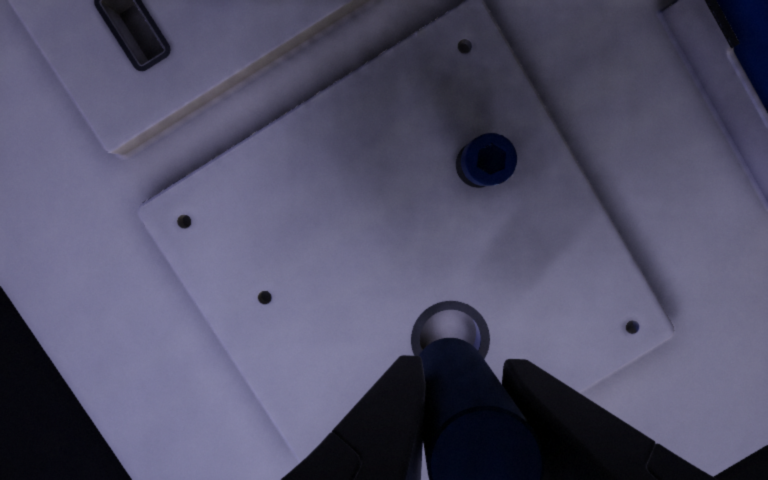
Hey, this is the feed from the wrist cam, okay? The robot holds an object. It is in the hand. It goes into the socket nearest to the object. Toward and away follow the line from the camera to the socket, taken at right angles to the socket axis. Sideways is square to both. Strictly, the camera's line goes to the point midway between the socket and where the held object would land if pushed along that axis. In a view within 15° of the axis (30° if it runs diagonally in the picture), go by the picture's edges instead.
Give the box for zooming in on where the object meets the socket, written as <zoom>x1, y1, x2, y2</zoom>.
<zoom>310, 190, 600, 480</zoom>
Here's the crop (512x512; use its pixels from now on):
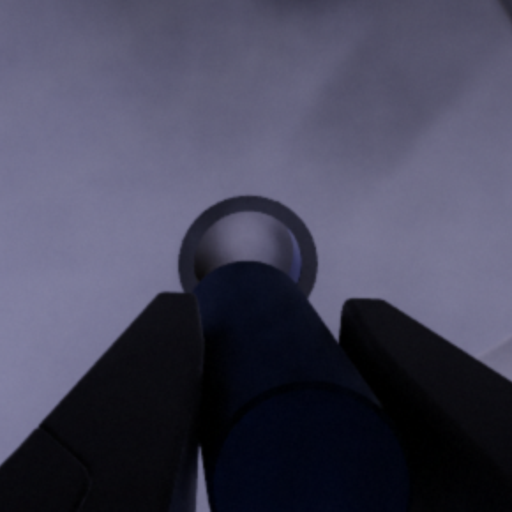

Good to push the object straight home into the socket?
Not yet. Swing the object's tail end 3° further from the camera, pivoting on its leading end. Shift the object 4 mm to the right and 2 mm further from the camera. Then push it straight in.
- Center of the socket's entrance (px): [248, 264]
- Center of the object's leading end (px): [246, 323]
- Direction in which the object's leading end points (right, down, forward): [0.01, -0.02, 1.00]
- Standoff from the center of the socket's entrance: 32 mm
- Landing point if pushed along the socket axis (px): [220, 260]
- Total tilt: 3°
